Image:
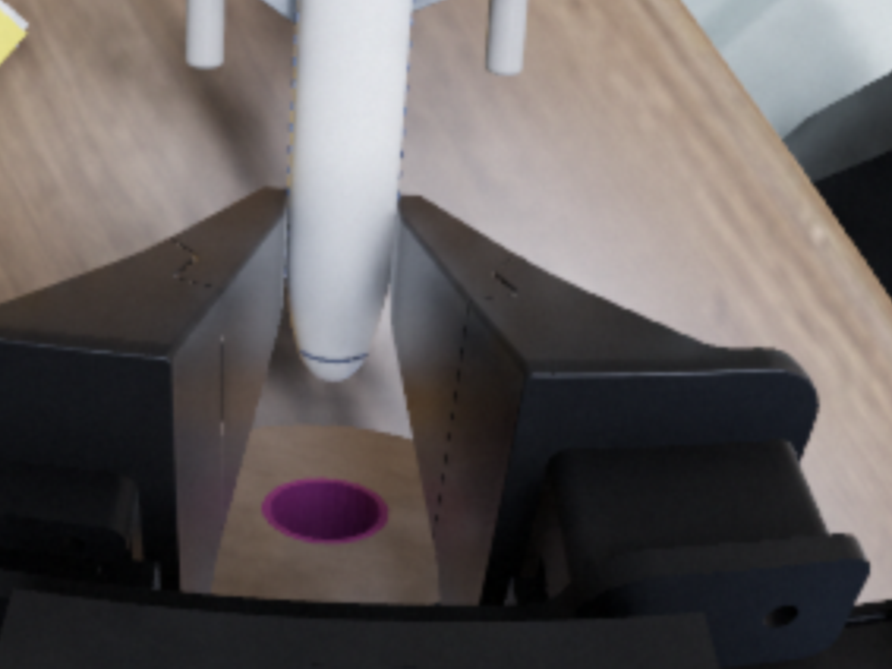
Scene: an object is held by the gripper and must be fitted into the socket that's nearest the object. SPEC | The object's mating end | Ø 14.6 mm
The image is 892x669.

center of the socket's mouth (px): x=325, y=509
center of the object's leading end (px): x=331, y=379
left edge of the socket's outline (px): x=270, y=505
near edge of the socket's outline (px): x=323, y=539
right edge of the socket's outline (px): x=380, y=512
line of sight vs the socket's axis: 57°
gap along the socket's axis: 25.8 mm
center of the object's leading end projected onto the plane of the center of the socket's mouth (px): x=322, y=518
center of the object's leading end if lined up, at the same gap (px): x=333, y=371

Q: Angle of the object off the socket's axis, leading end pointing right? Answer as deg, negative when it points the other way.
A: 0

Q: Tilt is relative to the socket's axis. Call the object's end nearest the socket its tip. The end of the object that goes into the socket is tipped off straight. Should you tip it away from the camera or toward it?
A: toward

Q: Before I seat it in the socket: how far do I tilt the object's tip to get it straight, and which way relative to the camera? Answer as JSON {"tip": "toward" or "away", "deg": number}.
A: {"tip": "toward", "deg": 3}
